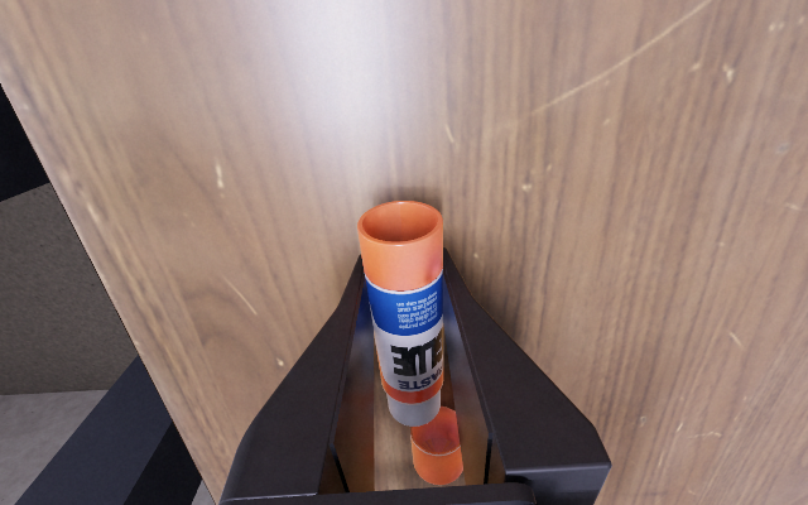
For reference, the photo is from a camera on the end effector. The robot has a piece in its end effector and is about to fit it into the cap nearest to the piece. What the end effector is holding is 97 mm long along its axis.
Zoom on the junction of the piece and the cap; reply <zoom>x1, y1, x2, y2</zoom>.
<zoom>240, 195, 550, 505</zoom>
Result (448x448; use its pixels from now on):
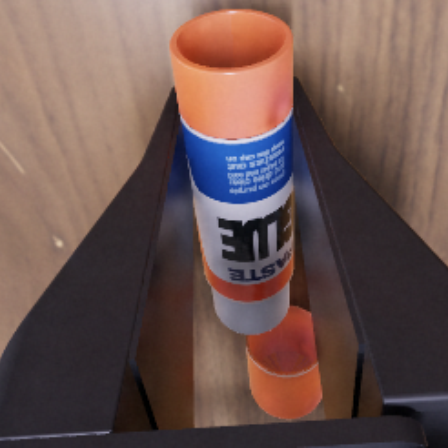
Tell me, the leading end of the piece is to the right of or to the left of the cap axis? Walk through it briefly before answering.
Leading end at (251, 298), cap at (285, 337)
Gap along the axis ≈ 23.1 mm
Pushed straight in, it lands at (255, 346)
Its miss has a component of 30.5 px to the left
Scale that way ≈ 2.95 px/mm
Offset = 30.5 / 2.95 = 10.3 mm
Answer: left
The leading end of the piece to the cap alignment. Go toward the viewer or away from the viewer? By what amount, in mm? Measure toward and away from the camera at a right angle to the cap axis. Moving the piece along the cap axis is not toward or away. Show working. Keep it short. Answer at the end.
Leading end at (251, 298), cap at (285, 337)
Gap along the axis ≈ 23.1 mm
Pushed straight in, it lands at (255, 346)
Its miss has a component of 7.5 px toward the viewer
Scale that way ≈ 2.62 px/mm
Offset = 7.5 / 2.62 = 2.9 mm
Answer: away, 2.9 mm
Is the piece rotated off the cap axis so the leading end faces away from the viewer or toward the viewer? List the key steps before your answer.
If it were straight, the piece would be seen about 40° from end-on
It's seen about 33° from end-on
Its rear end leans 40 - 33 = 7° toward the viewer, so its leading end points away from the viewer
Answer: away
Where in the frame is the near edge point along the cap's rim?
(288, 372)
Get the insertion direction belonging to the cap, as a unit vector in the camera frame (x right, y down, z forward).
[0.06, 0.88, 0.47]
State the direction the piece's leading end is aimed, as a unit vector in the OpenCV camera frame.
[0.06, 0.81, 0.58]
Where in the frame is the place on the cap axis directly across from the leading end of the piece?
(283, 290)
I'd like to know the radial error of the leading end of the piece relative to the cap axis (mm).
10.8 mm
